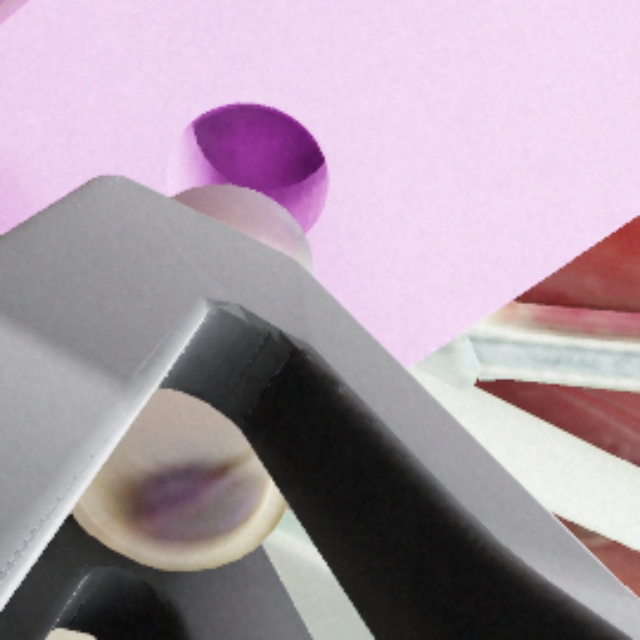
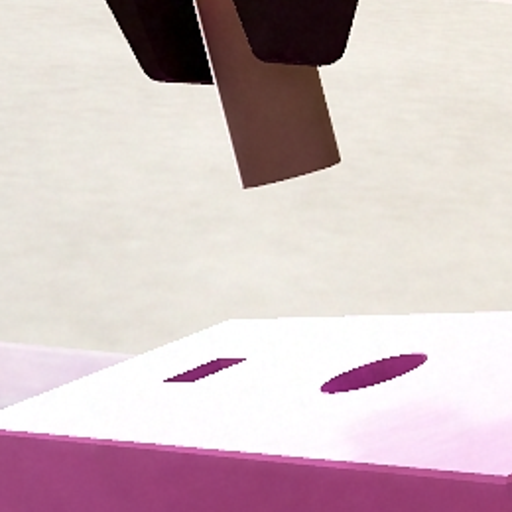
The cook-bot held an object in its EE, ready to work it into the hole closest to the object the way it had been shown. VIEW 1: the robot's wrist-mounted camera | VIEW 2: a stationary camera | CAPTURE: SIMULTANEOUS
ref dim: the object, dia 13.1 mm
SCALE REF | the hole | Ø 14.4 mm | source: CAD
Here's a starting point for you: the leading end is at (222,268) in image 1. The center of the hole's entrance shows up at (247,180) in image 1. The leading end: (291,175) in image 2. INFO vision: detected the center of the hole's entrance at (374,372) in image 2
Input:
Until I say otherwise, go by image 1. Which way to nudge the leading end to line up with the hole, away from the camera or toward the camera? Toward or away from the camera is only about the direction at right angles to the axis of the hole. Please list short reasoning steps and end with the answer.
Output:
Image 1: leading end at (222,268), hole at (247,180)
Image 2: leading end at (291,175), hole at (374,372)
Let g be the gap along the axis, d the offset away from image 1's camera, and s the offset to the right in image 1
s ≈ 0.1 mm
In image 1 it looks 6.5 mm out along the axis: 0.37 g + 0.93 d = 6.5
In image 2 it looks 27.2 mm out along the axis: 0.98 g - 0.08 d + 0.19 s = 27.2
Solving: g = 27.4 mm, d = -3.9 mm
So: Away

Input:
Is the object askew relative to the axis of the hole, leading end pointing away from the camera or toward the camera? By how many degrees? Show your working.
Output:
Leading end at (222,268)
20 mm back along its center line: (187,411)
If it were straight, that would be at (181,408)
The difference has a component of 1.6 px away from the camera
At about 14.49 px/mm, that's 1.6 / 14.49 = 0.1 mm
Its back end leans asin(0.1 / 20) = 0° that way
So: 0 deg

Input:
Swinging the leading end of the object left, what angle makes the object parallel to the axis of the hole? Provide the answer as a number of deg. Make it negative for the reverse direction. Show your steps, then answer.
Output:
Leading end at (222,268)
20 mm back along its center line: (187,411)
If it were straight, that would be at (181,408)
The difference has a component of 6.8 px right
At about 16.96 px/mm, that's 6.8 / 16.96 = 0.4 mm
Its back end leans asin(0.4 / 20) = 1° that way, so its leading end points left
So: -1

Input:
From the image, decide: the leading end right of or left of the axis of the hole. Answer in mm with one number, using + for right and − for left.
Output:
0.1
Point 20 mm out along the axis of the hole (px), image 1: (219,273)
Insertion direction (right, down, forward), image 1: [0.10, -0.39, 0.91]
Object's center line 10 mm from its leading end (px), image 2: (272,100)
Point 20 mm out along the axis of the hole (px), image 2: (334,223)
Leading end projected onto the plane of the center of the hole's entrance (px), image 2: (346,378)
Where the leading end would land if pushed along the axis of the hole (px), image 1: (260,140)
